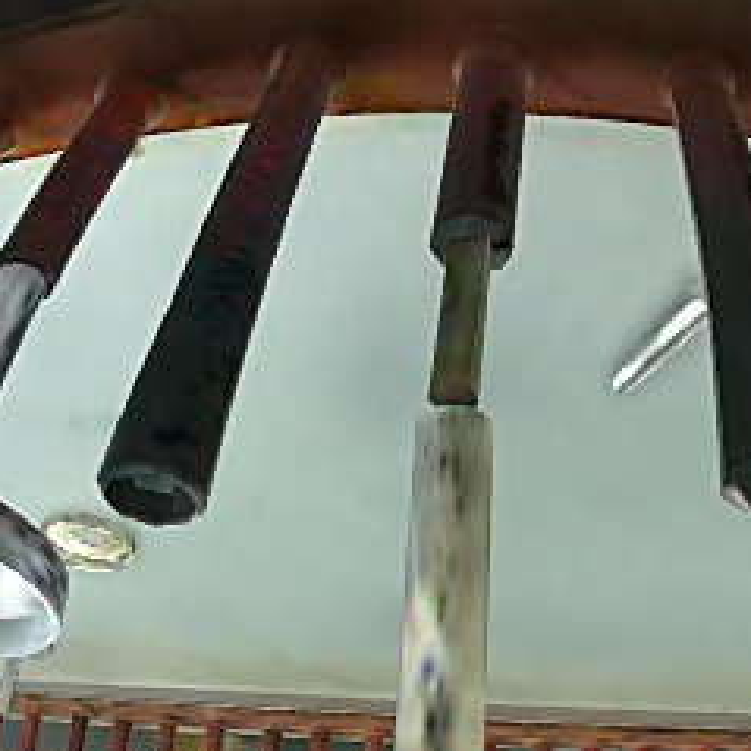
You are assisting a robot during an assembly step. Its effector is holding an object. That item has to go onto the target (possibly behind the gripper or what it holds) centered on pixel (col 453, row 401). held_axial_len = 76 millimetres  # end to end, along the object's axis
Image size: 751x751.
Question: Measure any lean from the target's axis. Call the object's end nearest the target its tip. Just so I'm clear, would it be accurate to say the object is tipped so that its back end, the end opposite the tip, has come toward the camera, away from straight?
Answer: No

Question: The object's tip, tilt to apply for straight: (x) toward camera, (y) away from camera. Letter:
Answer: y

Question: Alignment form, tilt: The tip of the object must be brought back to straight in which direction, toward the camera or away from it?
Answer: The tip must be brought back 5.8° away from the camera.

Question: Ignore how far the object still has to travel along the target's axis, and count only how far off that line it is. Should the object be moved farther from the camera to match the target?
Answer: No

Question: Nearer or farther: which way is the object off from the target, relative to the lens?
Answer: Farther
